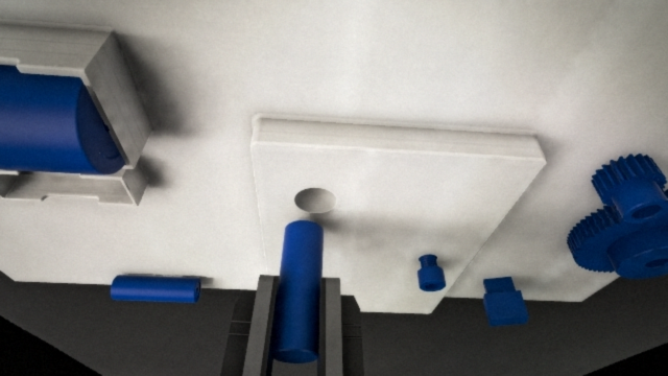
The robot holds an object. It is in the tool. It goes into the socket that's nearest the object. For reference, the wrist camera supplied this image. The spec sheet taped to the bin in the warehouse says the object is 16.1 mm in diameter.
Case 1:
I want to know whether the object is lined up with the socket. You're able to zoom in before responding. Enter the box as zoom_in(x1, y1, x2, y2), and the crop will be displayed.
zoom_in(180, 106, 450, 376)
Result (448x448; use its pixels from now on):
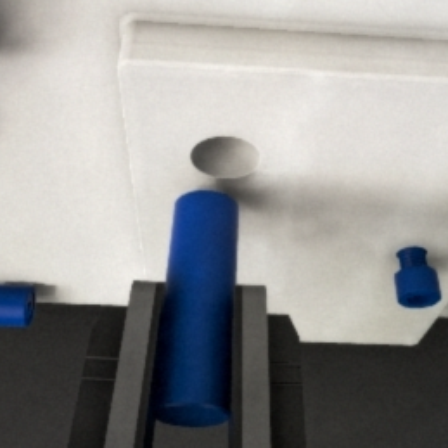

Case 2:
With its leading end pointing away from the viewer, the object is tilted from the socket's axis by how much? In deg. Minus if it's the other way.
0

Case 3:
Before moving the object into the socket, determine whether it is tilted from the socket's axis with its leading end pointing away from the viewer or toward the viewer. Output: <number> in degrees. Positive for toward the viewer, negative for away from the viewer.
0

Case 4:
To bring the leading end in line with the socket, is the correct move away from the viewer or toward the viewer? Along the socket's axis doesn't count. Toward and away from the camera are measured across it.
toward

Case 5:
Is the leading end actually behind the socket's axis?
yes

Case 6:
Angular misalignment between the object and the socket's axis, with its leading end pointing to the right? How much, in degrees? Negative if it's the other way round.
+1
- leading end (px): (206, 206)
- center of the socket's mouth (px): (225, 158)
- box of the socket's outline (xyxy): [191, 136, 260, 178]
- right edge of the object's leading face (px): (239, 208)
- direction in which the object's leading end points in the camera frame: [0.02, -0.78, 0.63]
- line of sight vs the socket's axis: 53°
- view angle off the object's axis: 58°

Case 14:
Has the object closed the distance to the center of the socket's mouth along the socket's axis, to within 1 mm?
no
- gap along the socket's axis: 7.6 mm
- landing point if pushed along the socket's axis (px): (208, 181)
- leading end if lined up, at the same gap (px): (224, 184)
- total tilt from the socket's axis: 1°
